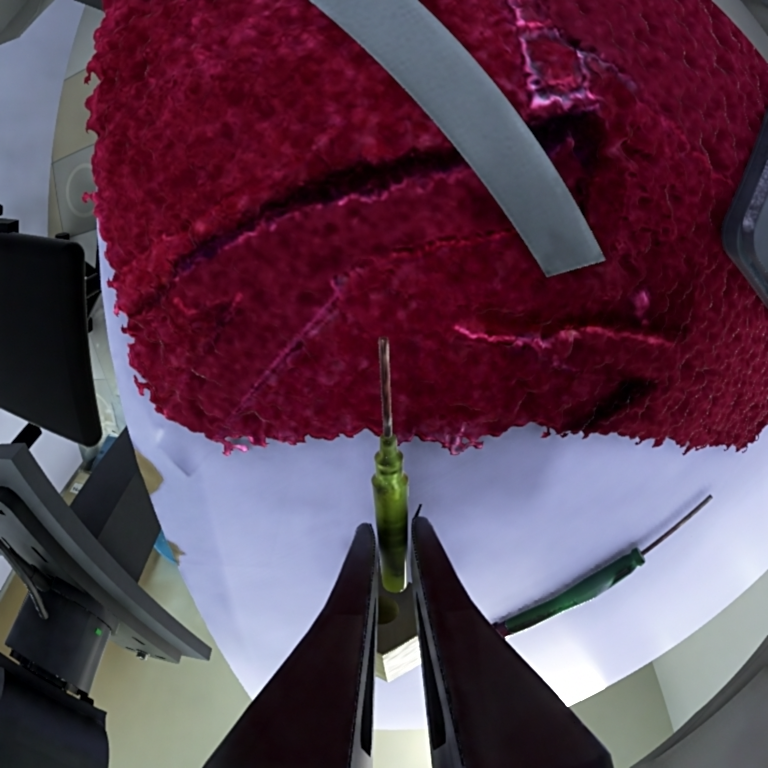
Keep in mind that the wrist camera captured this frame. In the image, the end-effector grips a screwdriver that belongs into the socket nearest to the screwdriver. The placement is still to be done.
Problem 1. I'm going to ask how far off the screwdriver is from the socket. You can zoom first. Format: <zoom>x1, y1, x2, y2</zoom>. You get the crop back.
<zoom>330, 510, 460, 640</zoom>
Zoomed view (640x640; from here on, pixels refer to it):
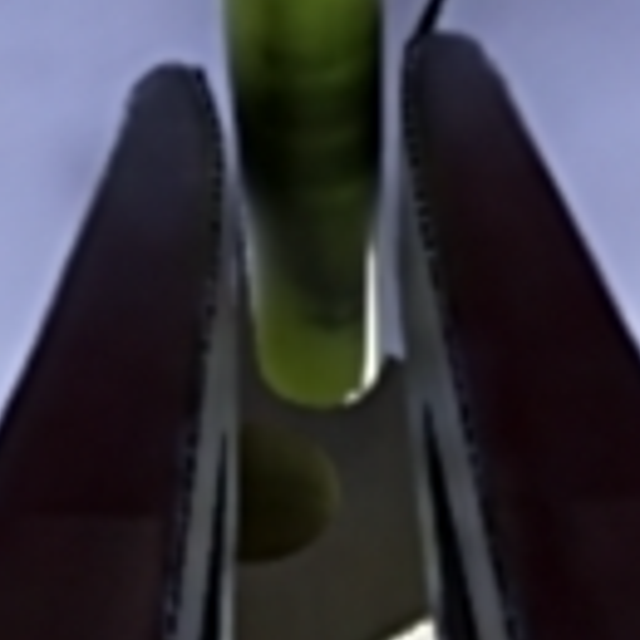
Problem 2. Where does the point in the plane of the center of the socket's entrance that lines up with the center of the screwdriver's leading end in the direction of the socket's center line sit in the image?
(326, 443)
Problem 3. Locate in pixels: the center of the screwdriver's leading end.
(320, 359)
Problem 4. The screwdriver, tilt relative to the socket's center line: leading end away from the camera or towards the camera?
Towards
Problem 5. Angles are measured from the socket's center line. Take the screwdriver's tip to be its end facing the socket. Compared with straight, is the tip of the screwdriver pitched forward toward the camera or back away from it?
The tip is pitched forward toward the camera.
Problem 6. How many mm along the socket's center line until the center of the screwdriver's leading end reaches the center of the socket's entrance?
13 mm
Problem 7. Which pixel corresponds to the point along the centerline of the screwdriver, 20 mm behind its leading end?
(311, 184)
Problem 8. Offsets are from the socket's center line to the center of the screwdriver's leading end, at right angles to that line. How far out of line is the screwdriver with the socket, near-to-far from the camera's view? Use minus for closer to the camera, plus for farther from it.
+3 mm
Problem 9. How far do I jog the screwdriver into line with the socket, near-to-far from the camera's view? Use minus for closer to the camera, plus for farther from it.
-3 mm
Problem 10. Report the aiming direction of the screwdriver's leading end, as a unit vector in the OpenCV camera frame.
[0.05, 0.88, 0.48]
